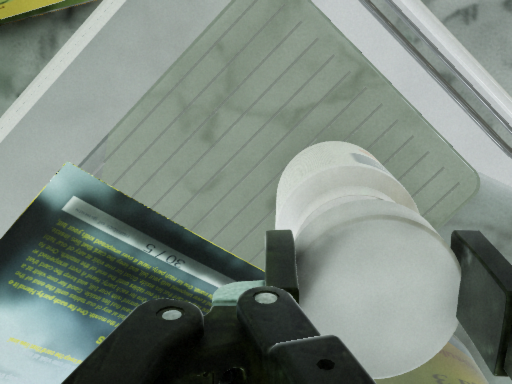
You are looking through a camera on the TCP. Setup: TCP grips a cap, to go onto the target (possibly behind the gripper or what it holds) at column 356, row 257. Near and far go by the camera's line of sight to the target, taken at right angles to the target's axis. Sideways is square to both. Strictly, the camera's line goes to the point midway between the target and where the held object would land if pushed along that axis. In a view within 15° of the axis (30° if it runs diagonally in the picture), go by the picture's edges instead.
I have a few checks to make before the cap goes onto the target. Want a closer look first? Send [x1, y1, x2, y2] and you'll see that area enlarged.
[170, 74, 480, 384]
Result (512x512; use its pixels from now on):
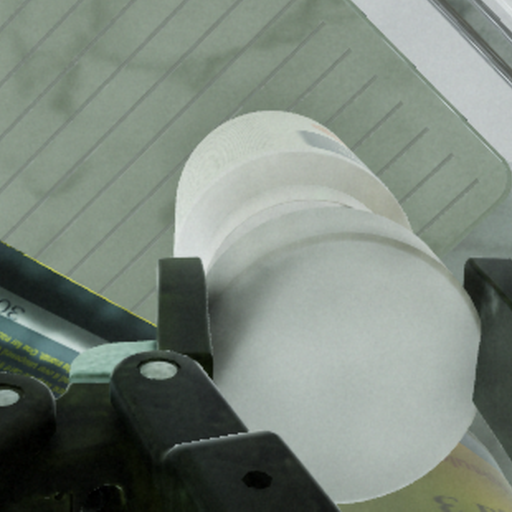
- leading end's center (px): (322, 336)
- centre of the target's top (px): (307, 303)
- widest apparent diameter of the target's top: 217 px
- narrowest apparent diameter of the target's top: 202 px
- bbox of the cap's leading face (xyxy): [187, 206, 458, 458]
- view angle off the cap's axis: 25°
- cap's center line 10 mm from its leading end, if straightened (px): (331, 357)
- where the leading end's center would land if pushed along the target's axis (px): (309, 302)
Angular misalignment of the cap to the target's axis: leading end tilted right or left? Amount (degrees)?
left, 1°
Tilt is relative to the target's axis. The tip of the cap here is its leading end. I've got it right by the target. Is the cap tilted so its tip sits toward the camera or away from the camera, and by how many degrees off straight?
Tip toward the camera, 4°
